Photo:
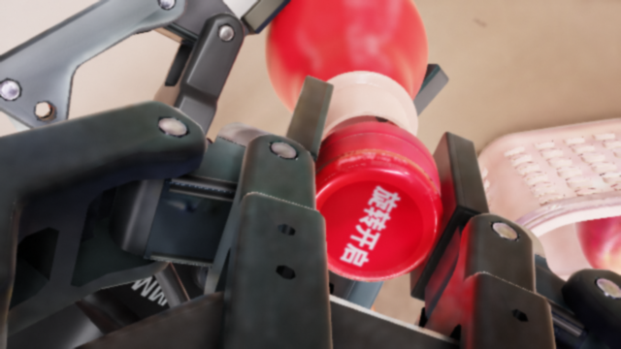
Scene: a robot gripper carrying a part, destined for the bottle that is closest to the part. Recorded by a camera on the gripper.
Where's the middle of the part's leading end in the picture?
(371, 180)

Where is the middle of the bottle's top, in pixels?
(365, 160)

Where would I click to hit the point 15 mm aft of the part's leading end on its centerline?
(370, 216)

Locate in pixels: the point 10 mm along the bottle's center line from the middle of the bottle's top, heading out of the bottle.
(368, 181)

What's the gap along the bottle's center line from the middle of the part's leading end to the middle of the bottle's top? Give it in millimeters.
8.8 mm

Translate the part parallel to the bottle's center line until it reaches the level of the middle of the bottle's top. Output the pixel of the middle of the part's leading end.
(368, 162)

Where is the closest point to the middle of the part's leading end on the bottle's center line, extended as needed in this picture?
(367, 179)

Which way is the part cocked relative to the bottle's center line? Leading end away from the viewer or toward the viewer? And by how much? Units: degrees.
away, 2°

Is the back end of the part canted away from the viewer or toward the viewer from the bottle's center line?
toward

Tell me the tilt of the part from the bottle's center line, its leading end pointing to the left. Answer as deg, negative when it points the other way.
-5

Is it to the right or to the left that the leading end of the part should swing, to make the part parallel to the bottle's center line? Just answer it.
left

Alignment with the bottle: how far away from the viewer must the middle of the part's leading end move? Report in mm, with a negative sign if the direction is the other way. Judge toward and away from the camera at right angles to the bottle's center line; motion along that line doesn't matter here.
-0.6
